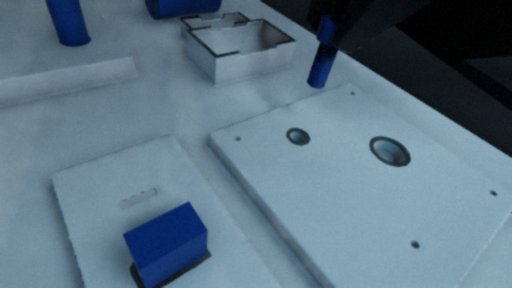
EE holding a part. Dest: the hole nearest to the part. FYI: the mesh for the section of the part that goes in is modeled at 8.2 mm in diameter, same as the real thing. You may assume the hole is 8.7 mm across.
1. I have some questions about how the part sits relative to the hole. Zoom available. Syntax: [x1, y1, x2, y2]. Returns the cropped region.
[230, 20, 400, 190]
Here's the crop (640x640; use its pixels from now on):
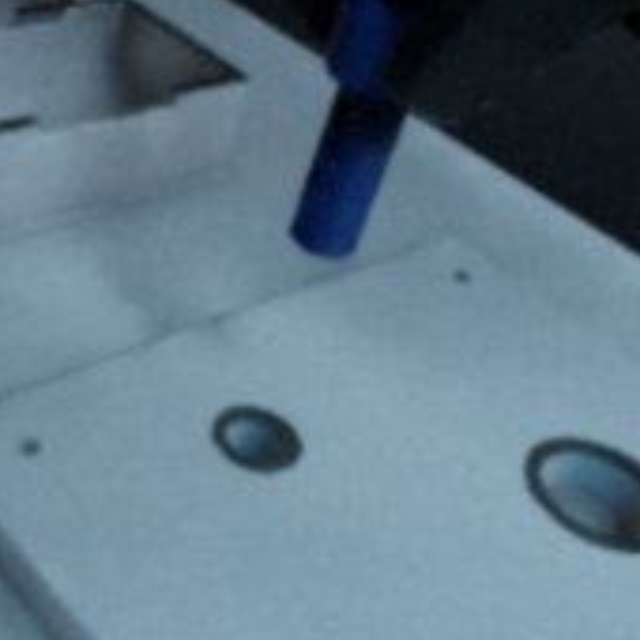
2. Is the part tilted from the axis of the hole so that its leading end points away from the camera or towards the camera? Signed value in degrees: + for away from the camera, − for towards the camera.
0
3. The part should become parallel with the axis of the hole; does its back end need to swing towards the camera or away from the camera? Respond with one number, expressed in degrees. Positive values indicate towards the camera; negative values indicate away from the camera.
0
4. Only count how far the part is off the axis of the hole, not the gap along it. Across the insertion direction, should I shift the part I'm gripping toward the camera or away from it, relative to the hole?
I should shift it toward the camera.
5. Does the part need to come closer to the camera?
Yes.
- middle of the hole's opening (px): (256, 438)
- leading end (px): (321, 241)
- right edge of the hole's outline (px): (287, 448)
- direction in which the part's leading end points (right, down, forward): [-0.16, 0.70, 0.70]
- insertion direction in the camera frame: [-0.15, 0.70, 0.70]
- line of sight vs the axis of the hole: 49°
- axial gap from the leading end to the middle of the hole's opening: 30 mm
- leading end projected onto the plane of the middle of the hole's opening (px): (258, 423)
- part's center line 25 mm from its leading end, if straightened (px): (392, 34)
